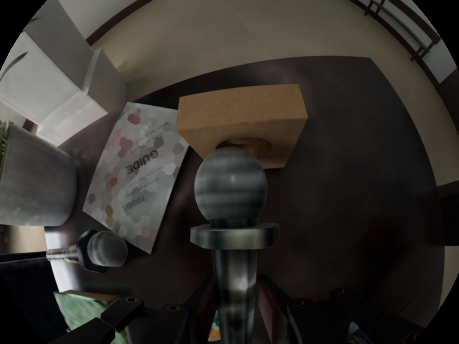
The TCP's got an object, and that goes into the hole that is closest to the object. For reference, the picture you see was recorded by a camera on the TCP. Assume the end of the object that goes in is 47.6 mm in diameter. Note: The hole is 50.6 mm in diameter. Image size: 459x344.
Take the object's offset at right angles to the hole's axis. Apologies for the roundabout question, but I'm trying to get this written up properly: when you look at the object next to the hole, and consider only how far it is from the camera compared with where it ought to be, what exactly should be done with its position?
Move it farther from the camera
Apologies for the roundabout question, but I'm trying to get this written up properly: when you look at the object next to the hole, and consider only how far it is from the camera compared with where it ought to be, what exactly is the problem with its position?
It's too close to the camera
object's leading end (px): (229, 149)
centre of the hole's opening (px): (244, 149)
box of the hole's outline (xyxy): [215, 136, 272, 158]
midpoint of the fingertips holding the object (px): (237, 288)
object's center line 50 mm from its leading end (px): (231, 213)
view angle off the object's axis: 69°
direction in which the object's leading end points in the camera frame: [-0.03, -0.97, 0.23]
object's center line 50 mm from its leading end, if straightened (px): (231, 213)
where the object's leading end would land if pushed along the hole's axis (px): (229, 143)
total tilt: 1°
